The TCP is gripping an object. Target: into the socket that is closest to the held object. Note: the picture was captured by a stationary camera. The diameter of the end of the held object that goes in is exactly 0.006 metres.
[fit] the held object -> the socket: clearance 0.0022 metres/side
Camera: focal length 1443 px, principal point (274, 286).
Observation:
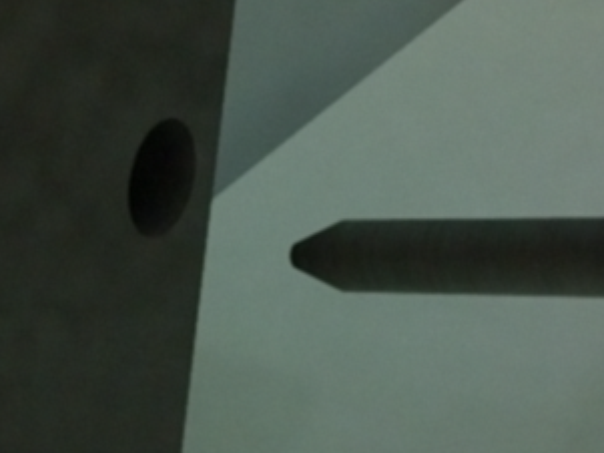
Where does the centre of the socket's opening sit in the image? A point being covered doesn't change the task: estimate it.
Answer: (163, 178)

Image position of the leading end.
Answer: (293, 255)

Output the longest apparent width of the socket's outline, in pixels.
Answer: 122 px

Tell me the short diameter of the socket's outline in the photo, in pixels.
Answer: 63 px

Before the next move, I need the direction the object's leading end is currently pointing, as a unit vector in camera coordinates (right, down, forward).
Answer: [-0.84, -0.02, 0.54]

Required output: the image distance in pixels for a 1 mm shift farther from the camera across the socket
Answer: 6.1

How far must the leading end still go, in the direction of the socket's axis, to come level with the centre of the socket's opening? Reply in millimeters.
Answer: 12.2 mm

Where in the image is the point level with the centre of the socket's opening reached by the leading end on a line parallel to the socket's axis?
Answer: (171, 225)

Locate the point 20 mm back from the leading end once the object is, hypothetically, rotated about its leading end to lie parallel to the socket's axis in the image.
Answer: (520, 312)

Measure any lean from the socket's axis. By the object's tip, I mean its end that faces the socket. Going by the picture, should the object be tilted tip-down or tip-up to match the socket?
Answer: tip-up

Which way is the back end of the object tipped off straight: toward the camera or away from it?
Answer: The back end is tipped toward the camera.

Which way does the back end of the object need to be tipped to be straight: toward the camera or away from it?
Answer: The back end needs to be tipped away from the camera.
